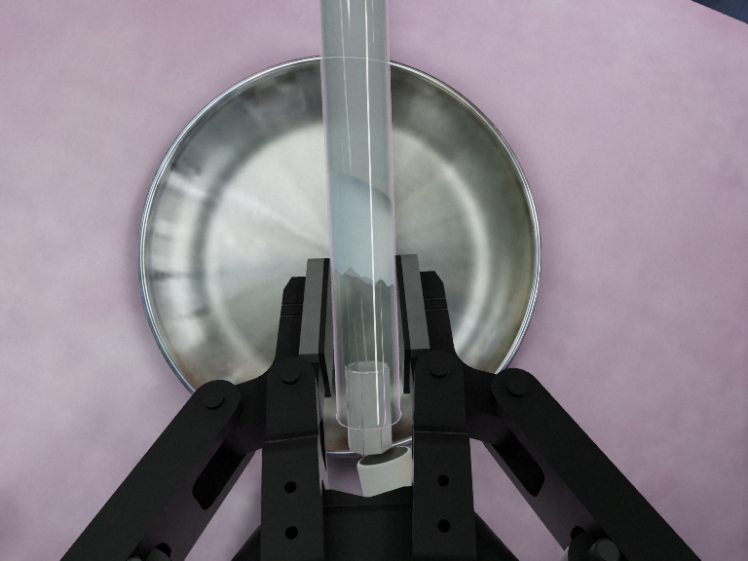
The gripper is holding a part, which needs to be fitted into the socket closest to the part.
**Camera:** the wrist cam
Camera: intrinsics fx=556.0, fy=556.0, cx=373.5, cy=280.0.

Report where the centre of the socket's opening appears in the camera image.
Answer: [383, 455]
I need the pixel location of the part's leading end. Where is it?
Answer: [370, 445]
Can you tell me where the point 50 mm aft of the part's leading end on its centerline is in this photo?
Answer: [364, 292]
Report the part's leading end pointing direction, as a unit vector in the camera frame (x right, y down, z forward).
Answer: [0.04, 0.99, 0.14]
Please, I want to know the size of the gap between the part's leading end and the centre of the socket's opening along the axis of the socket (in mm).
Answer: 4 mm
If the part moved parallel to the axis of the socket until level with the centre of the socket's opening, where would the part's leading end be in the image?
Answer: [373, 456]
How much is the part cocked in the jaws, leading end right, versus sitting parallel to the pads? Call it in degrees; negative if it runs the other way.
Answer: 0
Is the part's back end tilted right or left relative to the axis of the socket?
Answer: right
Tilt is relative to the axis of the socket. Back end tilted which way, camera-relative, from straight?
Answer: Toward the camera.
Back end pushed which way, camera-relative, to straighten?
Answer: Away from the camera.
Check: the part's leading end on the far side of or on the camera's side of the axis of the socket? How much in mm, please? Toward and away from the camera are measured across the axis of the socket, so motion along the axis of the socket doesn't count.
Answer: far side, 3 mm
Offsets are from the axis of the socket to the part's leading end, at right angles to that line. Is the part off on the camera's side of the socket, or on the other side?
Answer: the other side
